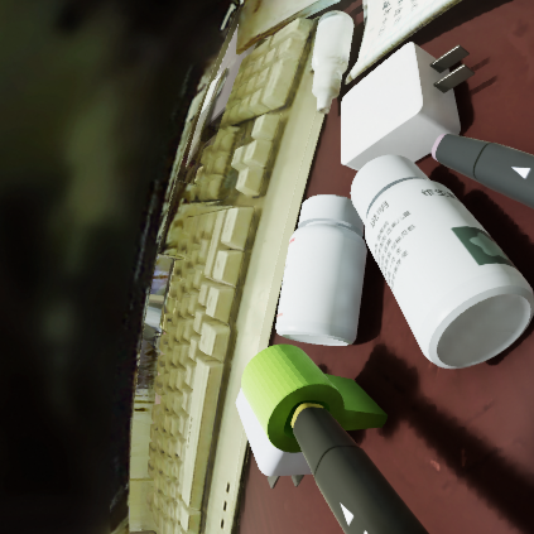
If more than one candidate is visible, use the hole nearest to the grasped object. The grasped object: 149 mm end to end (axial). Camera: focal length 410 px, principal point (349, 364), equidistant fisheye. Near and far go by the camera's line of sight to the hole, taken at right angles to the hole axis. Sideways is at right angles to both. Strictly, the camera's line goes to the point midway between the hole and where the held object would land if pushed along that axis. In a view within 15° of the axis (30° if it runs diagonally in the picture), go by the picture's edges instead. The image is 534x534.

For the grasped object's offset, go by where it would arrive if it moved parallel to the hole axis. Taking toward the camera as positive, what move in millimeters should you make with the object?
-3 mm
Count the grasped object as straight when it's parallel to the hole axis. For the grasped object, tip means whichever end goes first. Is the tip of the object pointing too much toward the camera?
No
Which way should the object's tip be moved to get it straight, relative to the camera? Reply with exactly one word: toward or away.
toward
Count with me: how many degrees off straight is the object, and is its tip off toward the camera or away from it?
4 degrees, away from the camera.
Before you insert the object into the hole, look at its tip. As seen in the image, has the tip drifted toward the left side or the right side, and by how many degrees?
The right side, 2 degrees
